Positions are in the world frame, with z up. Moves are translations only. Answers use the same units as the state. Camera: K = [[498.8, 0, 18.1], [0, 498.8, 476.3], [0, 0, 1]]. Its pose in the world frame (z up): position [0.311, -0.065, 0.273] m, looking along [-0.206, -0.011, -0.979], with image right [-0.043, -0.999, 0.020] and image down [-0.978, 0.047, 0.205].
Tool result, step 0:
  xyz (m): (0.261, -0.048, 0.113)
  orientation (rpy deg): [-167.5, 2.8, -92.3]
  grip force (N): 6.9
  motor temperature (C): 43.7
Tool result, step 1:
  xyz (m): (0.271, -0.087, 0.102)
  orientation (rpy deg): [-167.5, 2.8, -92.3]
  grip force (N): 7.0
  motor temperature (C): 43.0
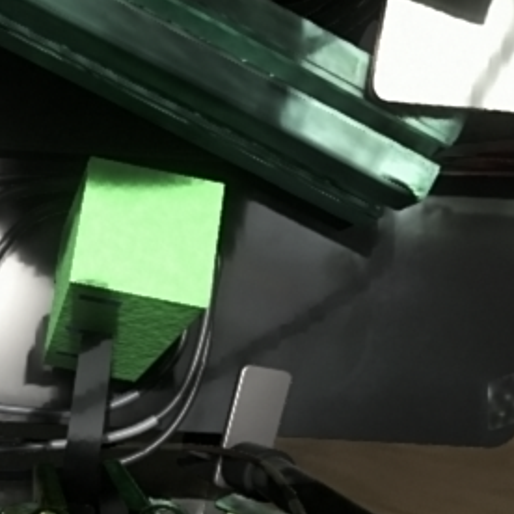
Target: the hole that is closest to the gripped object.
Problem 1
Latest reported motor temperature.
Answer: 43.0 C
